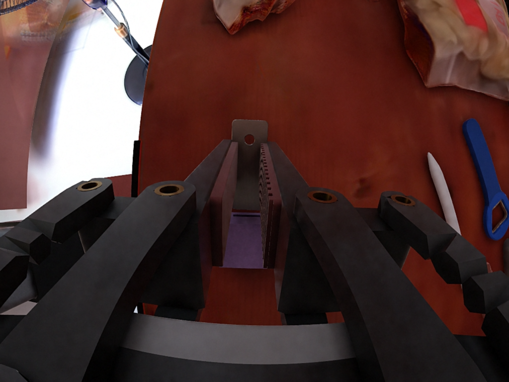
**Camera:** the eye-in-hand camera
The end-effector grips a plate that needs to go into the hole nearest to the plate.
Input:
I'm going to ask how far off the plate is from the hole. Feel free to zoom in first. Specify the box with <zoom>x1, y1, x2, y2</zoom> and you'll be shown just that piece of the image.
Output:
<zoom>130, 100, 290, 260</zoom>
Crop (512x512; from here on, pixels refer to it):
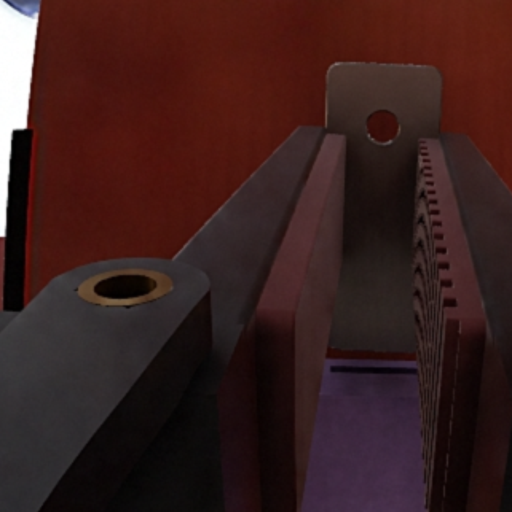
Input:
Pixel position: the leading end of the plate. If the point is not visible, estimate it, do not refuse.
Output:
(374, 350)
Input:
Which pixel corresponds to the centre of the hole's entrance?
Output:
(385, 370)
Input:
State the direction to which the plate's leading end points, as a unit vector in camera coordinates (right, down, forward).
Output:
[-0.04, 0.94, 0.32]
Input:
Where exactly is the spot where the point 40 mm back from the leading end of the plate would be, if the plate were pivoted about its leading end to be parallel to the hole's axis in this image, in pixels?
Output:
(379, 114)
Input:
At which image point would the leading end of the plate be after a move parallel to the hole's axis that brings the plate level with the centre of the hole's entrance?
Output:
(373, 370)
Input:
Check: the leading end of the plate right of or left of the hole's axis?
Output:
left
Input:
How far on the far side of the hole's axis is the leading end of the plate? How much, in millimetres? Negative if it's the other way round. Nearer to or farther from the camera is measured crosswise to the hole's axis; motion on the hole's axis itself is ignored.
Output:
0
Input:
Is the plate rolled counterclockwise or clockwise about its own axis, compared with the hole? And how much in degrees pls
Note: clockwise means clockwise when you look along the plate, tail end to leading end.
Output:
clockwise, 1.0°
